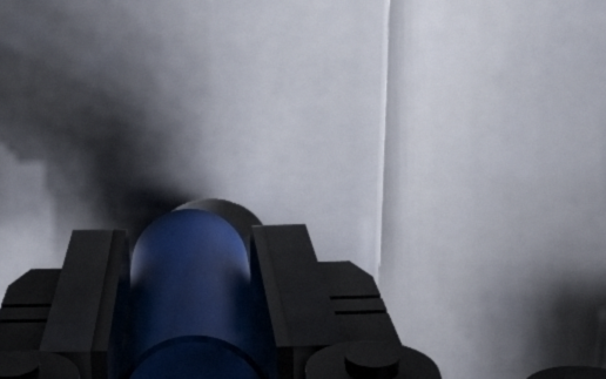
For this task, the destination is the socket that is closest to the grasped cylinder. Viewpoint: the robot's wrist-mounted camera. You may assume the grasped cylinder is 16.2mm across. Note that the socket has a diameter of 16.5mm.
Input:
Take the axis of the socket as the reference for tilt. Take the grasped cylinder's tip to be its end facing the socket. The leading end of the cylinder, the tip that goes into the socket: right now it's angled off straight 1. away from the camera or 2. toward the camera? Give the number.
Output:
1
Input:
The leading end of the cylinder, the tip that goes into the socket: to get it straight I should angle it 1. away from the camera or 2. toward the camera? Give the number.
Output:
2
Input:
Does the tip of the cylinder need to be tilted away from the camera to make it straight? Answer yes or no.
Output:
no
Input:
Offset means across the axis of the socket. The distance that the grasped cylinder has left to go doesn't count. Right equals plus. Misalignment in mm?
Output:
-3.0 mm
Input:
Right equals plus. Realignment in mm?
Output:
3.0 mm
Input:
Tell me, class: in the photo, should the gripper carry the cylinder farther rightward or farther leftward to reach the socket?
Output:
It should carry it farther rightward.
